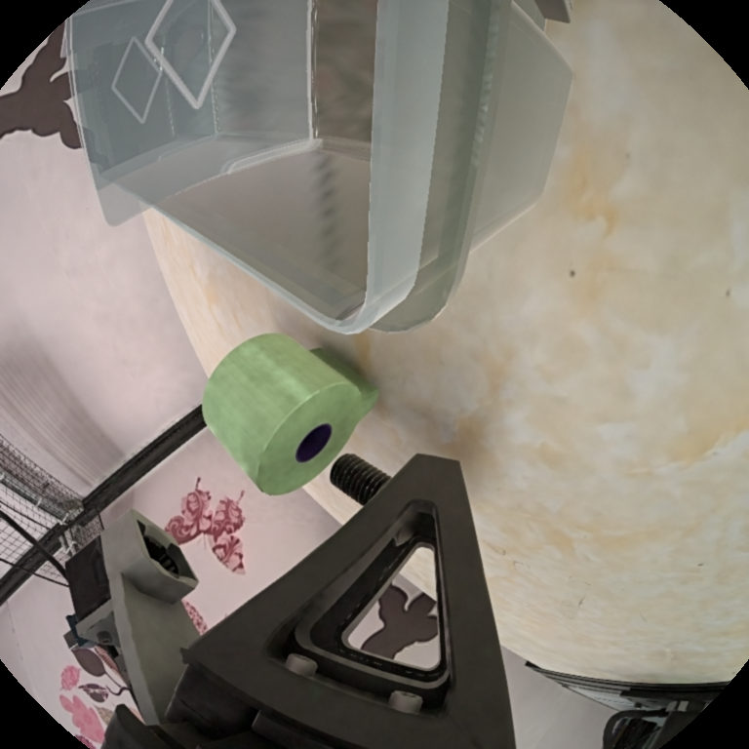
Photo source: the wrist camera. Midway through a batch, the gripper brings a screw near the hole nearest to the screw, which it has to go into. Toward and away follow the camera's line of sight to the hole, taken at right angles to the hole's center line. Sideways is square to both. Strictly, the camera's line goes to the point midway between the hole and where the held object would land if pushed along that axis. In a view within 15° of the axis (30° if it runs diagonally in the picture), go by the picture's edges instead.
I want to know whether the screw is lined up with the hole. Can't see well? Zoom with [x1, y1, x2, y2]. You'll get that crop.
[270, 370, 470, 570]
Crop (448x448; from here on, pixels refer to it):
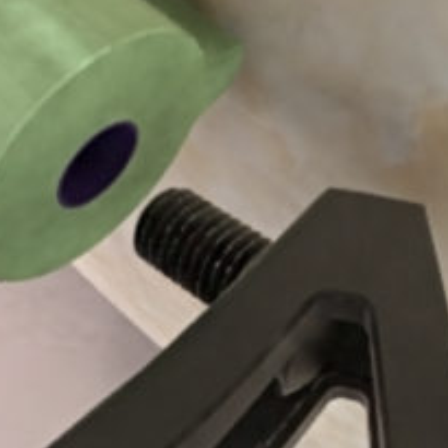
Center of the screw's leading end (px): (158, 221)
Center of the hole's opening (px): (99, 165)
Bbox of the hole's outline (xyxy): [60, 125, 134, 204]
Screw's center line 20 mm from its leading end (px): (254, 284)
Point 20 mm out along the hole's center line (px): (188, 244)
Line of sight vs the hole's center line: 65°
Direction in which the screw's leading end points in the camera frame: [-0.76, -0.33, 0.57]
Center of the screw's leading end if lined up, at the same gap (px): (152, 213)
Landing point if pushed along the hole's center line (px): (106, 175)
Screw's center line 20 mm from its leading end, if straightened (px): (252, 299)
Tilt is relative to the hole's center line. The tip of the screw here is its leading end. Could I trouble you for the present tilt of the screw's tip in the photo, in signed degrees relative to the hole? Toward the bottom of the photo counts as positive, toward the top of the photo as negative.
+6°
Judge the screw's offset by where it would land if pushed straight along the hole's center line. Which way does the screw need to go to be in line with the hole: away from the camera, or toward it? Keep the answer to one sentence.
It needs to go toward the camera.
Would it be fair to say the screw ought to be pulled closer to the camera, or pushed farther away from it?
pulled
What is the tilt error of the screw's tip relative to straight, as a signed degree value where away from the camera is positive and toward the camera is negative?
+13°
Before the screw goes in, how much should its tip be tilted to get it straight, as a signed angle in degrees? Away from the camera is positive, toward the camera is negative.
-13°
